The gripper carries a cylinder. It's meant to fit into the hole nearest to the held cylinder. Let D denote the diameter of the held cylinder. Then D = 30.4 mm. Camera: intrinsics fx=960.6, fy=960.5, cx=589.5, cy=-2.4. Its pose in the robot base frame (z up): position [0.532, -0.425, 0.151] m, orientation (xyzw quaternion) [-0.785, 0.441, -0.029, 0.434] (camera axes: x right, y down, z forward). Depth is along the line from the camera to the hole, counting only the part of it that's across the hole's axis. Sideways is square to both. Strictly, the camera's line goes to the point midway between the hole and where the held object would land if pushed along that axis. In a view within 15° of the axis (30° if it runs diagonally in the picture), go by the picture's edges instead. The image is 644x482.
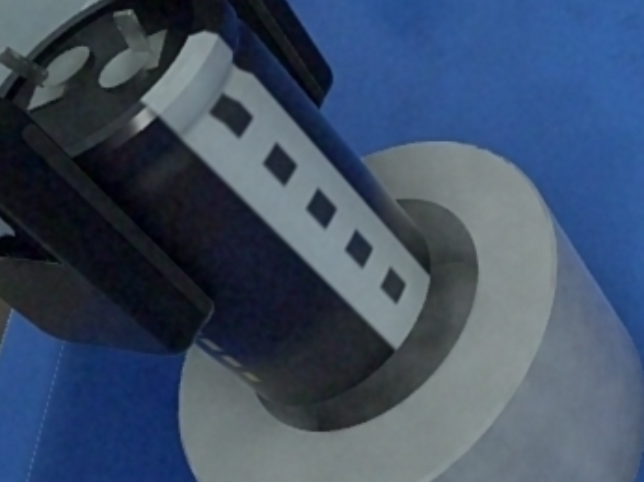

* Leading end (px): (338, 303)
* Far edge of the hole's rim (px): (304, 246)
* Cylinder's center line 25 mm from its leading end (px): (237, 205)
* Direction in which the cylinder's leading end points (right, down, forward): [0.35, 0.70, 0.62]
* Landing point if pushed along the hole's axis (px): (340, 305)
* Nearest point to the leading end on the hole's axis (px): (360, 302)
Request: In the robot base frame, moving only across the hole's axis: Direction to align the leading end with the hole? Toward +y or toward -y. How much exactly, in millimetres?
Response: 3.2 mm -y
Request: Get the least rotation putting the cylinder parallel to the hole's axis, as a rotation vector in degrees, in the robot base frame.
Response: [0, 1, 0]
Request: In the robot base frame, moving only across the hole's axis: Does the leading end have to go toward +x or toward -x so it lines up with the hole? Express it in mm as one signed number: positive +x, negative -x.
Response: 2.0
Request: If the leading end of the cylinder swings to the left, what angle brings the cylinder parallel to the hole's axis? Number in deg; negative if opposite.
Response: 1
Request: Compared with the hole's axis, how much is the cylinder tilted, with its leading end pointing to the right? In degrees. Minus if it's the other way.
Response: 1
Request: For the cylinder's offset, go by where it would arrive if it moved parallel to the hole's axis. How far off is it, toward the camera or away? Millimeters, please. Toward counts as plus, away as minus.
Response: -3.1 mm
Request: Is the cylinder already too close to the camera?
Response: No
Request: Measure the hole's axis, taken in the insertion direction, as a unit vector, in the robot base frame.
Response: [0.00, 0.00, -1.00]
